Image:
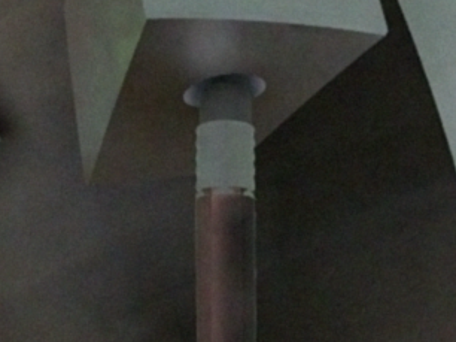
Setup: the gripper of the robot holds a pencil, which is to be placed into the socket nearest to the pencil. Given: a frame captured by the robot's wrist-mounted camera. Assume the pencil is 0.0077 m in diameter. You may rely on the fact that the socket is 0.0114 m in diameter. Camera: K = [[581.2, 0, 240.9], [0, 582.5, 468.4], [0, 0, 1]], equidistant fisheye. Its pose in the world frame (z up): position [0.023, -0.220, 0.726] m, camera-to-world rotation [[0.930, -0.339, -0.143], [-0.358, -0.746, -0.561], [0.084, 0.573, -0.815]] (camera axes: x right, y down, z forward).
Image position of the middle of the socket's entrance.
[224, 91]
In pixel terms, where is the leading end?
[225, 89]
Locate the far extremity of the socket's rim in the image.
[227, 106]
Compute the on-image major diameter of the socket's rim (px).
83 px
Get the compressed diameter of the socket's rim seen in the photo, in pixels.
32 px
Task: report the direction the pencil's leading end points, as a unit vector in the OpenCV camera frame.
[-0.01, -0.97, -0.24]
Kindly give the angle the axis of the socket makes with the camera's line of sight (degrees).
66 degrees
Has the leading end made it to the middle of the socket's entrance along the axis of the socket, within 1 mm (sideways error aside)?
Yes
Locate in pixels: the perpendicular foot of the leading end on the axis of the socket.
[225, 96]
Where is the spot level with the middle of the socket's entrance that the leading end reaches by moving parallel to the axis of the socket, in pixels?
[224, 85]
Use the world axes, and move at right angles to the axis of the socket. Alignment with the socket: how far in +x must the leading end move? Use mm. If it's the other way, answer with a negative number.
-0.2
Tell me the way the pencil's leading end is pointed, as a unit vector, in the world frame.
[0.36, 0.86, -0.36]
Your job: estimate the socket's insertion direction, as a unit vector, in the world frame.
[0.21, 0.90, -0.39]
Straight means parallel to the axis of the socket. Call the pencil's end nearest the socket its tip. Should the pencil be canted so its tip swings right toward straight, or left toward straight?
Left
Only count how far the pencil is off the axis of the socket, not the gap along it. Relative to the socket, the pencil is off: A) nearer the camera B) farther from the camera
A
